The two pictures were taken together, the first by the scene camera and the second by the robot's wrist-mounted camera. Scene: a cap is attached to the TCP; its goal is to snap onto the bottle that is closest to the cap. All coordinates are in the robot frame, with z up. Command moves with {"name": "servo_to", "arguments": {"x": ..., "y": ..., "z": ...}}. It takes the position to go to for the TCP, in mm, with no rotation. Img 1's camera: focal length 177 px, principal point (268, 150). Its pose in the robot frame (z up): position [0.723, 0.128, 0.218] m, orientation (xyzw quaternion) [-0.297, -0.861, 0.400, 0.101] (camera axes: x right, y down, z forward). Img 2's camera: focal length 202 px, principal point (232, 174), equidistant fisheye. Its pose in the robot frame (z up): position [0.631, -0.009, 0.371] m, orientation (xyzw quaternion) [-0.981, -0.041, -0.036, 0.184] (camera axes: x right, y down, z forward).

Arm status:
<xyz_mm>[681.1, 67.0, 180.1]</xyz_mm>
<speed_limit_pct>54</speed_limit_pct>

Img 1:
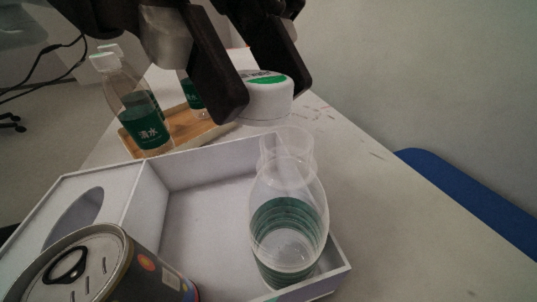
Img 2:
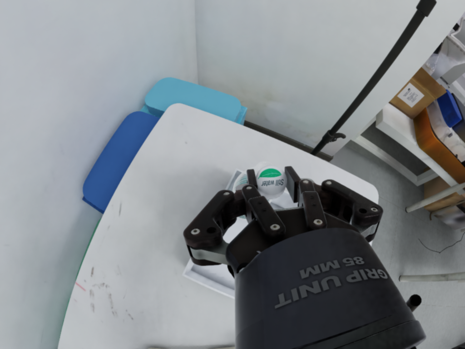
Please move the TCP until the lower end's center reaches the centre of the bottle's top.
{"name": "servo_to", "arguments": {"x": 678.4, "y": 85.3, "z": 171.9}}

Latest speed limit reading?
54%

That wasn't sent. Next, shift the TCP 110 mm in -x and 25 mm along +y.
{"name": "servo_to", "arguments": {"x": 571.1, "y": 92.0, "z": 180.1}}
